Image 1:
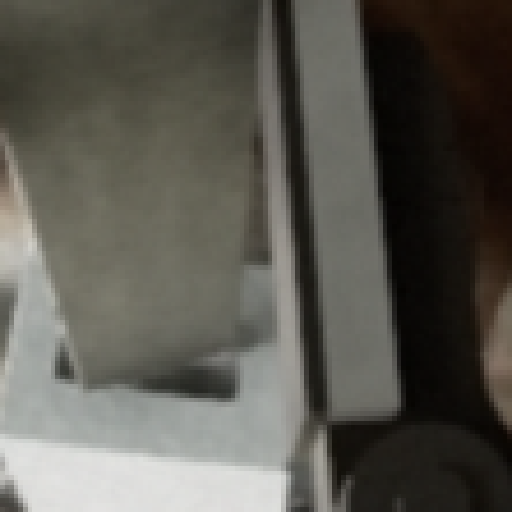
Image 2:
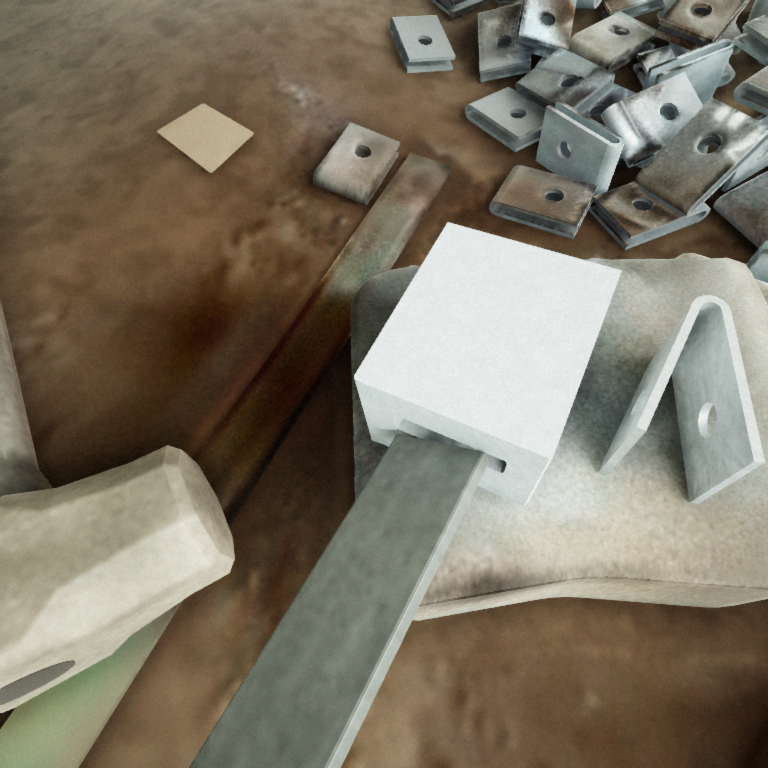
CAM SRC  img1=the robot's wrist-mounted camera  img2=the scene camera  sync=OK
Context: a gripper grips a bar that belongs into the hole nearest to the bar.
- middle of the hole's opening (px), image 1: [147, 368]
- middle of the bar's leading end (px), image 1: [156, 360]
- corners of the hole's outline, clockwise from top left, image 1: [61, 334], [242, 355], [236, 402], [52, 380]
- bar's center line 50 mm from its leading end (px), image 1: [146, 262]
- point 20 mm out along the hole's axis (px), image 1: [140, 319]
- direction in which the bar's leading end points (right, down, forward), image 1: [-0.03, 0.43, 0.90]
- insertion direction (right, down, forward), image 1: [-0.01, 0.53, 0.85]
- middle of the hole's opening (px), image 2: [447, 443]
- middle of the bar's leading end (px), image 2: [441, 446]
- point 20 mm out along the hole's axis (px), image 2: [410, 521]
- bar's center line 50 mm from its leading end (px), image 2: [324, 655]
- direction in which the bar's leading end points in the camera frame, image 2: [0.49, -0.72, 0.49]
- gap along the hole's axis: 0.7 mm
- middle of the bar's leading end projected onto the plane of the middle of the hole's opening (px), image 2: [442, 443]
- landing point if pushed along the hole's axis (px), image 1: [157, 362]

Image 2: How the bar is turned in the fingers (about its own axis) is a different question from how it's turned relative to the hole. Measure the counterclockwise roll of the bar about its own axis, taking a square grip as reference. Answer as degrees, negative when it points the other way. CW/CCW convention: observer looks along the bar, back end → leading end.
14

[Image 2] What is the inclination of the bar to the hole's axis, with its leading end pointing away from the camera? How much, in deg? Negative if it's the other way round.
6

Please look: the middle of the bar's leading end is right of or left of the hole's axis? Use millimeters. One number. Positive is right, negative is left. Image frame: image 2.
-1.1

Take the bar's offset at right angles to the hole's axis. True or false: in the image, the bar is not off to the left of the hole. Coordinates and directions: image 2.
False

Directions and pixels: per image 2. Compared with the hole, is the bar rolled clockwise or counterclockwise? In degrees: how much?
counterclockwise, 24°

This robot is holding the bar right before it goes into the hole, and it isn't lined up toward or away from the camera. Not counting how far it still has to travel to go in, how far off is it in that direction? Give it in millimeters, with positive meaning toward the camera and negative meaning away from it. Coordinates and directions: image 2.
-1.3 mm

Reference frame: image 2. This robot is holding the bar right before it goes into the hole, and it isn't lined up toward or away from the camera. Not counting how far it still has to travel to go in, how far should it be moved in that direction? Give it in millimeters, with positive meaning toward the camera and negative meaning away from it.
+1.3 mm
